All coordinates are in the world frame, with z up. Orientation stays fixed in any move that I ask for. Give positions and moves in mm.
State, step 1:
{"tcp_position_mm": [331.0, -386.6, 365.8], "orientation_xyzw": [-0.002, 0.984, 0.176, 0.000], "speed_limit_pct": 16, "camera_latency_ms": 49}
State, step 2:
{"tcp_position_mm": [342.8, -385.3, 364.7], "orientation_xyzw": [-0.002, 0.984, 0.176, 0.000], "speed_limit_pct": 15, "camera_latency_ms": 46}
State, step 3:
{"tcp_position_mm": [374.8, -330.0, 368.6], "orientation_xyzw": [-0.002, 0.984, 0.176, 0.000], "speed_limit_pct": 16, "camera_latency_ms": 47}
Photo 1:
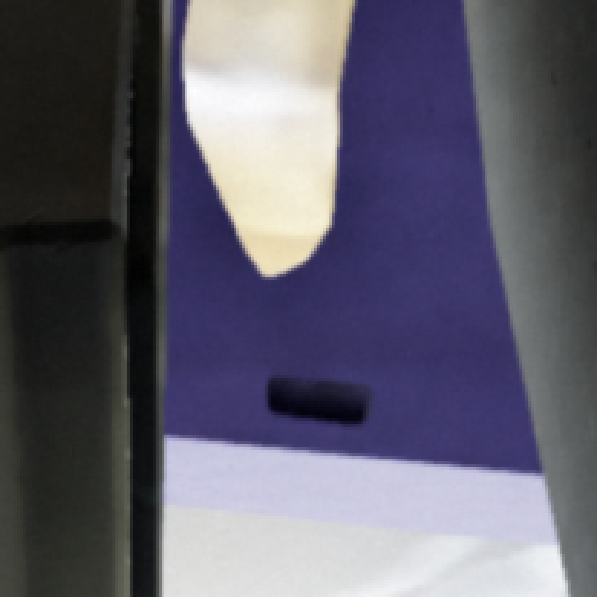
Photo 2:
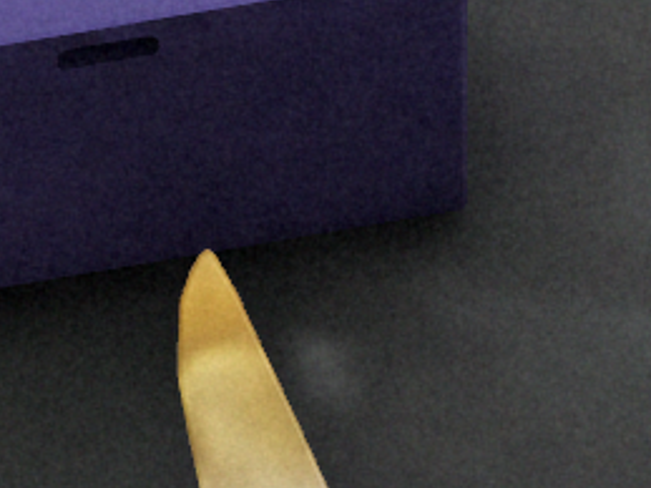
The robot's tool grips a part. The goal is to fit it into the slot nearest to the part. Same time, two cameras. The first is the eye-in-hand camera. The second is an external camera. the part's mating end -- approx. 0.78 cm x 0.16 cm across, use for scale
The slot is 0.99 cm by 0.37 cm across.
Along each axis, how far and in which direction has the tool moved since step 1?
[43.8, 56.6, 2.8]
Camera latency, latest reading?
47 ms
